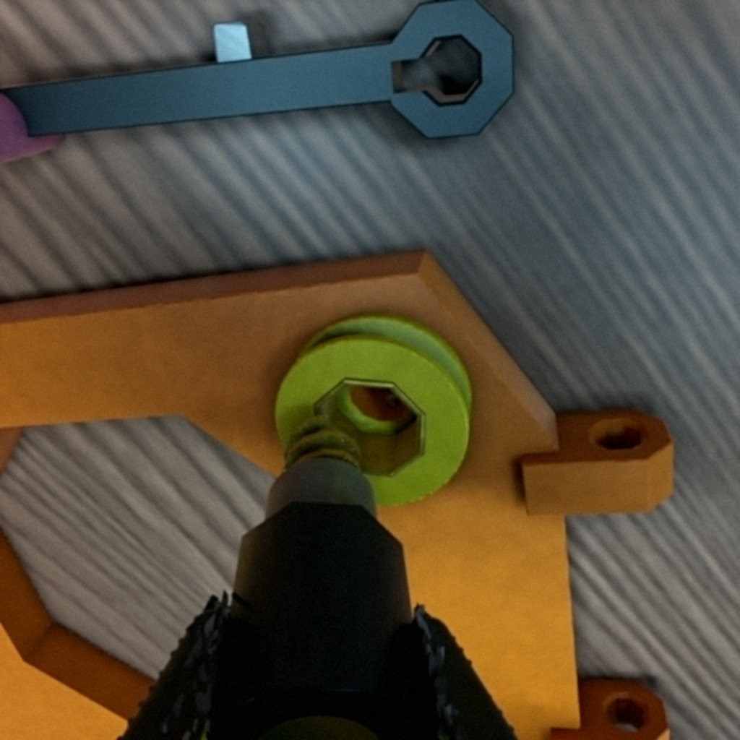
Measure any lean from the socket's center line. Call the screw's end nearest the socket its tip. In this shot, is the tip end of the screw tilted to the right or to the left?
It's tilted to the left.
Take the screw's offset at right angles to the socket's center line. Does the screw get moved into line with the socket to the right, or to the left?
right
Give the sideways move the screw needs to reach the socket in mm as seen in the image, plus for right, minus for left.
+6.6 mm
